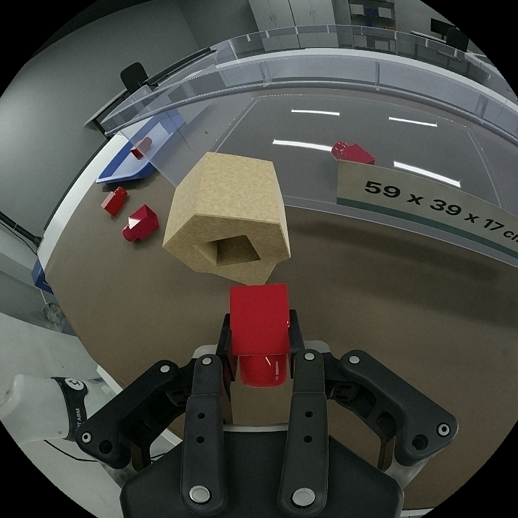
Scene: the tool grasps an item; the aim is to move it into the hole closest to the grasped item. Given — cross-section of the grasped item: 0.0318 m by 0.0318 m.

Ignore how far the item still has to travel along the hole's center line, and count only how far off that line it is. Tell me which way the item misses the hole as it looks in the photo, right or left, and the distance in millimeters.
Right, 19.8 millimeters
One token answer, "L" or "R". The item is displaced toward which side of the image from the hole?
R
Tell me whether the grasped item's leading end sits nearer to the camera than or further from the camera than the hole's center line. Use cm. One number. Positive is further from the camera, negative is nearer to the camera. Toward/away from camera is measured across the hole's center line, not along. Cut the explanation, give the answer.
0.18
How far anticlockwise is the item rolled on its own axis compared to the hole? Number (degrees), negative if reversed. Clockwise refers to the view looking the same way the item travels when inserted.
-10
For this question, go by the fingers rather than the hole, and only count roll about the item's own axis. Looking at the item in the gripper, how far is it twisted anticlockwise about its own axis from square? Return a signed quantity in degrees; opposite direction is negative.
0
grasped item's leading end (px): [260, 292]
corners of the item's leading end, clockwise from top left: [229, 286], [286, 282], [284, 296], [239, 299]
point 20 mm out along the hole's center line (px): [228, 281]
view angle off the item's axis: 75 deg
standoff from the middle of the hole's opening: 2.67 cm
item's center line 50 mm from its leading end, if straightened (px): [264, 374]
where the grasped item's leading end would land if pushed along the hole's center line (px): [258, 253]
